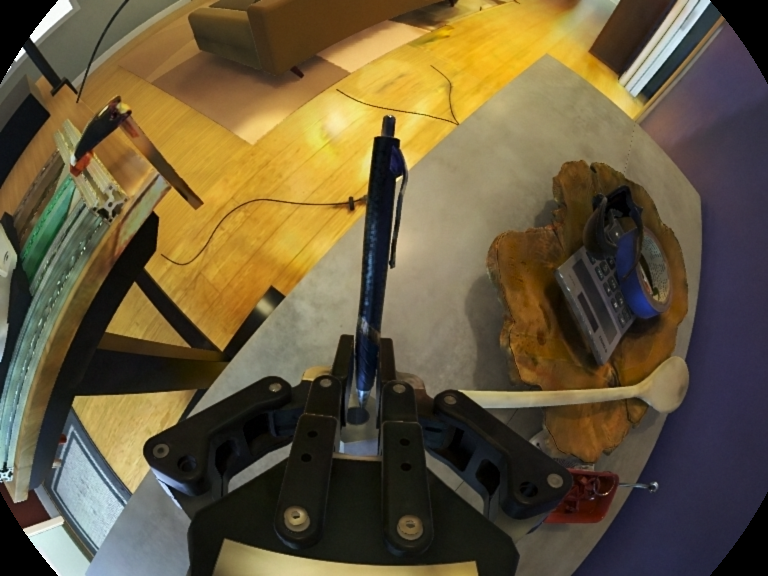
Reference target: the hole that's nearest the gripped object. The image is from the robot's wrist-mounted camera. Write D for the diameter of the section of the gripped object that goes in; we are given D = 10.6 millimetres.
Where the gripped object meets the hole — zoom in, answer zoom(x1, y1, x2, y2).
zoom(310, 330, 420, 440)
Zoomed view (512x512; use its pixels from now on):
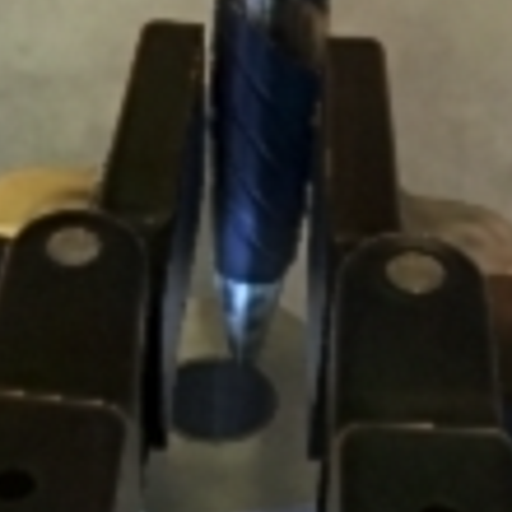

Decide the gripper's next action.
Shift the gripped object 3.4 mm left and 5.5 mm closer to the camera. Then slide it straight in.
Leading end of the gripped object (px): [244, 359]
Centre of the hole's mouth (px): [213, 398]
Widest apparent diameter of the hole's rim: 115 px
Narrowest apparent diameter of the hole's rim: 77 px
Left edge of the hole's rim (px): [155, 394]
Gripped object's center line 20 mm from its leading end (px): [255, 227]
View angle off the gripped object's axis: 48 deg
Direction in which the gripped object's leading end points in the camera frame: [-0.10, 0.94, 0.32]
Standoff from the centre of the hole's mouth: 1.6 mm
